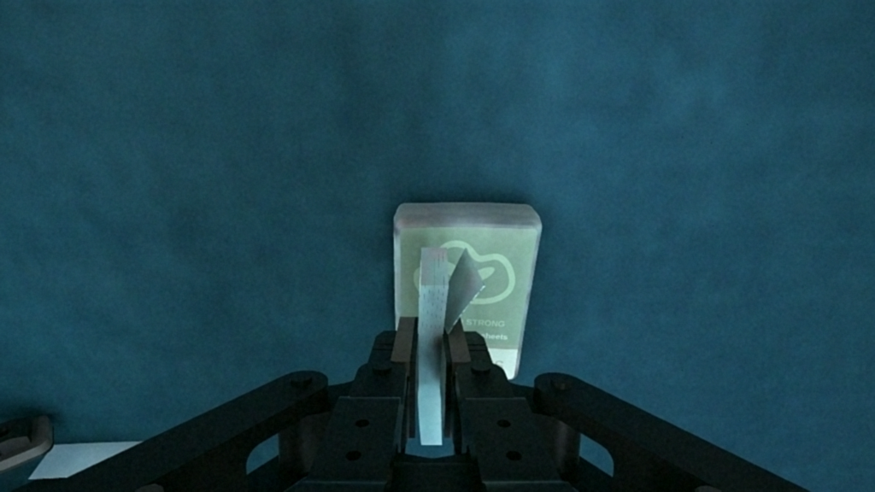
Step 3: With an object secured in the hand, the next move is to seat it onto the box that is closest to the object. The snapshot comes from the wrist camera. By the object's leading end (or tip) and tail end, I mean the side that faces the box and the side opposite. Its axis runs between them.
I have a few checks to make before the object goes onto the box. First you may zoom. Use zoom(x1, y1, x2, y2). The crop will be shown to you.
zoom(270, 120, 600, 450)
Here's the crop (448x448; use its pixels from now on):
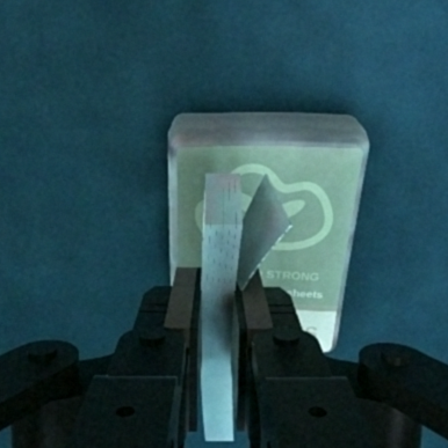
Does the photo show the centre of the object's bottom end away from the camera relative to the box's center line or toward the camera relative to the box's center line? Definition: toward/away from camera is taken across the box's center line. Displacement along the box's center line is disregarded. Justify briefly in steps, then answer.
Leading end at (225, 290), box at (262, 258)
Gap along the axis ≈ 20.0 mm
Pushed straight on, it lands at (224, 245)
Its miss has a component of 15.4 px toward the camera
Scale that way ≈ 2.78 px/mm
Offset = 15.4 / 2.78 = 5.5 mm
=> toward
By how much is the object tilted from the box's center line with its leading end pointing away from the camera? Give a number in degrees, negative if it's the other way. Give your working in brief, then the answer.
If it were straight, the object would be seen about 40° from end-on
It's seen about 45° from end-on
Its tail end leans 45 - 40 = 5° away from the camera, so its leading end points toward the camera
=> -5
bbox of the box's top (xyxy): [175, 144, 364, 351]
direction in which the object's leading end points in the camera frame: [-0.02, -0.56, 0.83]
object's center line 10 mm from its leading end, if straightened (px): (226, 317)
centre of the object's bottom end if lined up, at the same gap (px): (267, 304)
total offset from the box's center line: 12.2 mm
